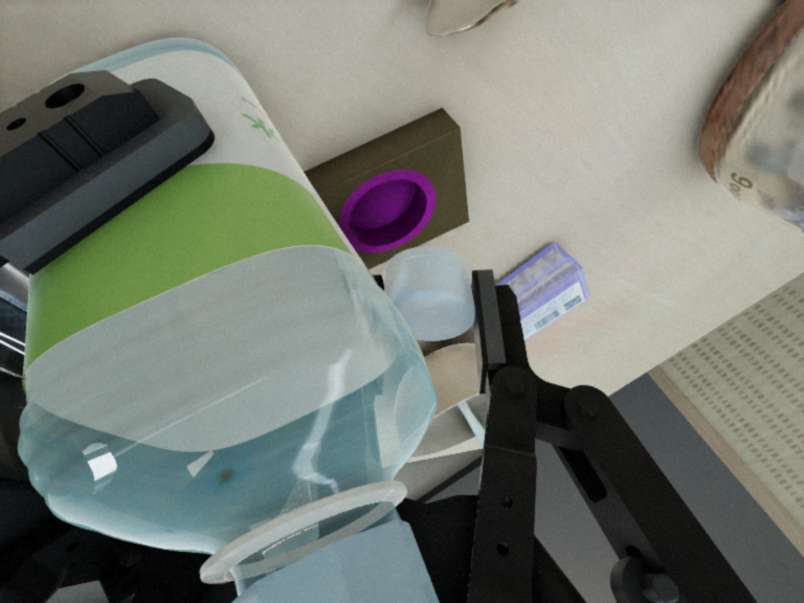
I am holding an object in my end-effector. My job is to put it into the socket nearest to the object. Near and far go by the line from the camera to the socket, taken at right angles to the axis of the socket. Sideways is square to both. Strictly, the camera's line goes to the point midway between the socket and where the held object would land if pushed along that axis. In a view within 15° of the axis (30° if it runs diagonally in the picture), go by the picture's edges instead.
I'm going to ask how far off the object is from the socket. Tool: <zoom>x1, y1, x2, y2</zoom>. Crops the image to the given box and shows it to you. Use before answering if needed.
<zoom>260, 70, 530, 340</zoom>
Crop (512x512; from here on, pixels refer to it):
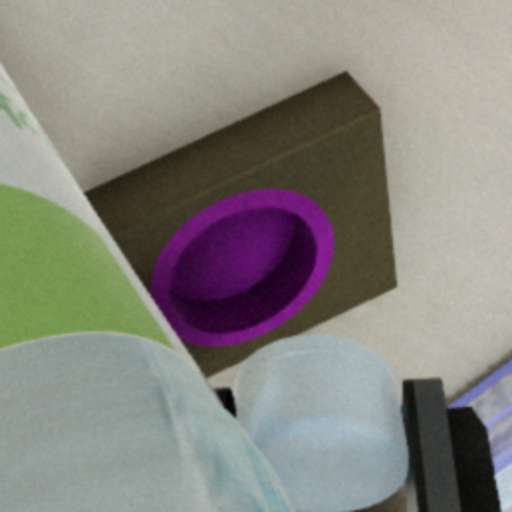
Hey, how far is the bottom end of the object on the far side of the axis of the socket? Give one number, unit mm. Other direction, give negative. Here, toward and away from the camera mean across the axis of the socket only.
-0.3
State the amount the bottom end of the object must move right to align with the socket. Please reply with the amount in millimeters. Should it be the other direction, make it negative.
-0.4
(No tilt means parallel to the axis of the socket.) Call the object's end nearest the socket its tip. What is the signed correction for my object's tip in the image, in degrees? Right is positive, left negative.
-23°
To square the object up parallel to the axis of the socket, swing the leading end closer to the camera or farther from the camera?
closer
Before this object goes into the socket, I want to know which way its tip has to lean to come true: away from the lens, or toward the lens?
Toward the lens
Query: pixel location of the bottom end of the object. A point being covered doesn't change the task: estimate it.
(315, 389)
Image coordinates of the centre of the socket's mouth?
(245, 274)
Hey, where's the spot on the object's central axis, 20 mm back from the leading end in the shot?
(314, 474)
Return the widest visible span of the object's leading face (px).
162 px
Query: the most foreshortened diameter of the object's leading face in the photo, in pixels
103 px
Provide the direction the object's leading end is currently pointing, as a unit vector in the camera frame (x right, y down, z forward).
[0.04, -0.81, 0.59]
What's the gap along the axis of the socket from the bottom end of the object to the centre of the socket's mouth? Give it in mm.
37.0 mm
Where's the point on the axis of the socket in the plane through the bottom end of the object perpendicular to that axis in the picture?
(313, 391)
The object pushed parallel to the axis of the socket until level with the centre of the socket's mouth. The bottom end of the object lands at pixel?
(246, 272)
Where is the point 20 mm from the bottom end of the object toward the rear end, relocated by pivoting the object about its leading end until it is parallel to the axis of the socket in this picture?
(360, 467)
